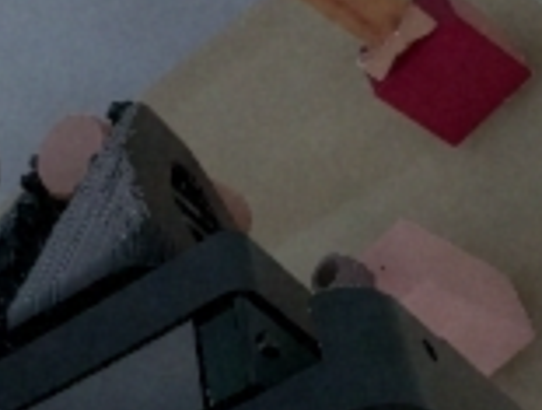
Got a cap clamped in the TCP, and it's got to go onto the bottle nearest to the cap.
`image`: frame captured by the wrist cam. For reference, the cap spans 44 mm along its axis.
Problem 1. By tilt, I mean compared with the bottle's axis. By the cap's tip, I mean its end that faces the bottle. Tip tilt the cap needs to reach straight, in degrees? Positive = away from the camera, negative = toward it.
-24°
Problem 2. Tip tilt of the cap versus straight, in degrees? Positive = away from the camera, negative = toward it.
+24°
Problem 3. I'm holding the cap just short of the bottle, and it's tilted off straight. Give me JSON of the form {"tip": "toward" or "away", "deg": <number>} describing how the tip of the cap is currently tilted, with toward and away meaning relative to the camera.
{"tip": "away", "deg": 24}
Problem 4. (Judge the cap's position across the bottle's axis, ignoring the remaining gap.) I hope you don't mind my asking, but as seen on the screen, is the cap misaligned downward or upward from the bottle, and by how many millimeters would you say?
Downward, 2.0 mm
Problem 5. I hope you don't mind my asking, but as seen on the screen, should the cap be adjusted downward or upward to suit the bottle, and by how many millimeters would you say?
Upward, 2.0 mm
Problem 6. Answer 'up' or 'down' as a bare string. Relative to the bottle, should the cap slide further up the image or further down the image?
up
